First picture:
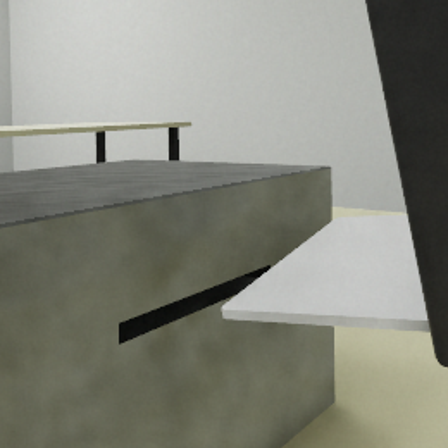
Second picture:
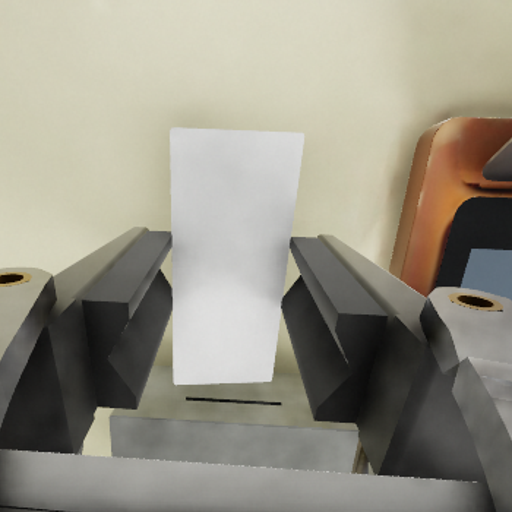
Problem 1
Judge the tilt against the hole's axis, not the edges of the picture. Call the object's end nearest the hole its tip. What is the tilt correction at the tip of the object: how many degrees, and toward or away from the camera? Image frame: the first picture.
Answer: 2.0° toward the camera
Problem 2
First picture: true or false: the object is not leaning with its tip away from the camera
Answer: false
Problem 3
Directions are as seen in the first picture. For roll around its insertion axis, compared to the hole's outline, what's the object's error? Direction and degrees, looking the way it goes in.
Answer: Counterclockwise 9.7°
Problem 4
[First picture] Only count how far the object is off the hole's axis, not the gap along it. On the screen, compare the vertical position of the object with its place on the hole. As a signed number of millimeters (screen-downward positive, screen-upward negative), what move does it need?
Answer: +7 mm
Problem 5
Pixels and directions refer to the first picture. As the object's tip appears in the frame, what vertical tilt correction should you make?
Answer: Tip tilted up
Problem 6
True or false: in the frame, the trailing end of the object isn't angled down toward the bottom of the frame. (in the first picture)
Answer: True
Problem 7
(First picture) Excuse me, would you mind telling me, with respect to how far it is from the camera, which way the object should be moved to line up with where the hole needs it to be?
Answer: Nearer the camera
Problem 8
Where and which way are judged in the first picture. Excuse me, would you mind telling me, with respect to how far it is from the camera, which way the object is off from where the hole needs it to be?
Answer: Too far from the camera
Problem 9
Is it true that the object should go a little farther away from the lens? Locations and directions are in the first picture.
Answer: No
